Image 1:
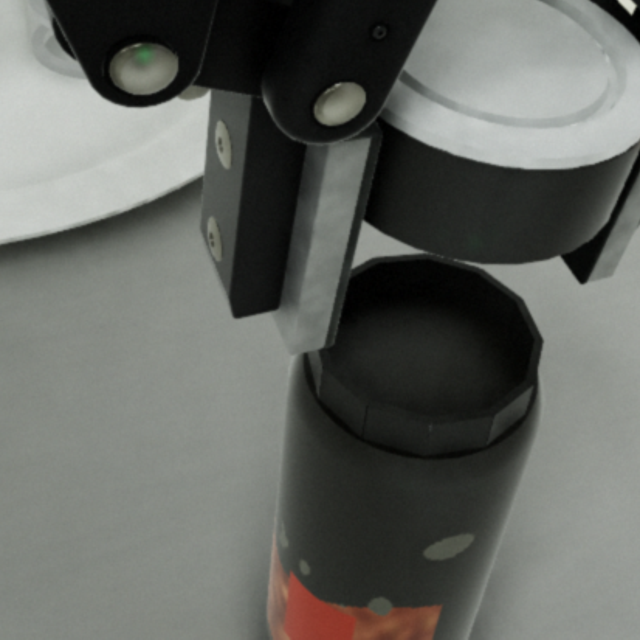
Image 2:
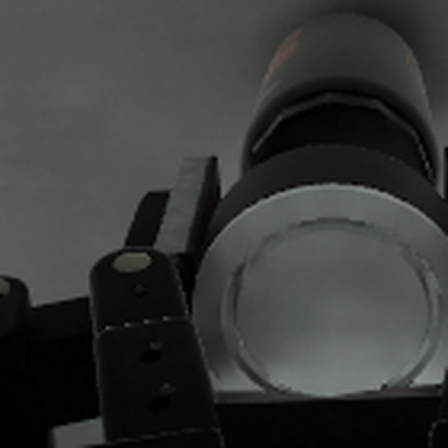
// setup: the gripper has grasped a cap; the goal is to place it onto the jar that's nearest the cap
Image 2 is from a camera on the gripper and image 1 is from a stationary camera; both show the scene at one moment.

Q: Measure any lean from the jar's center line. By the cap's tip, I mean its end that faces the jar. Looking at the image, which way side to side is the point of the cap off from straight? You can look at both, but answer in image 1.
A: Left
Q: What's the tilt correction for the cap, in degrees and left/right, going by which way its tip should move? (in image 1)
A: 4° right
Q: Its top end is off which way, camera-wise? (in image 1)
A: Toward the camera.
